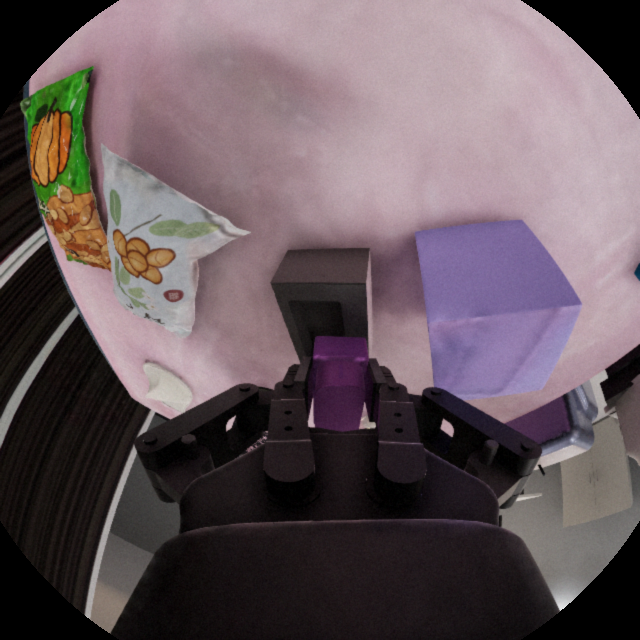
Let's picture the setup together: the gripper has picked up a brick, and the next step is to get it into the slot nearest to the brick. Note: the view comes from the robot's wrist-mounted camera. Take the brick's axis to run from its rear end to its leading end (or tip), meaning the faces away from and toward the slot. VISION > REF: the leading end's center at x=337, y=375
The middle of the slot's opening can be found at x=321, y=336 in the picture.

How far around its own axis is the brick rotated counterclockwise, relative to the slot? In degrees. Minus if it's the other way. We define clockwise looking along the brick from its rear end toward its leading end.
-8
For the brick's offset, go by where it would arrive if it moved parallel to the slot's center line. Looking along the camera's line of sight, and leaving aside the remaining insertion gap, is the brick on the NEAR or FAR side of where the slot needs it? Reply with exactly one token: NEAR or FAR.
FAR
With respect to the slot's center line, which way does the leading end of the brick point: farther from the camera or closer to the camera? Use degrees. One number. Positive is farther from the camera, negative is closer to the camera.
18
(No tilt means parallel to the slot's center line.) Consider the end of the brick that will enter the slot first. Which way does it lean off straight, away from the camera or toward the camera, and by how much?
Away from the camera, 18°
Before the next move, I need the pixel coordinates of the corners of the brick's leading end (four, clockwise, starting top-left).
x=315, y=335, x=366, y=337, x=355, y=406, x=315, y=405
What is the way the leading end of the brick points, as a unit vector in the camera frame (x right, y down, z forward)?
[0.05, -0.52, 0.85]
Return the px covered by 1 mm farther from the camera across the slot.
0.9
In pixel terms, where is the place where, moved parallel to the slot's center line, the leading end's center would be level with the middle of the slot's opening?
x=342, y=354
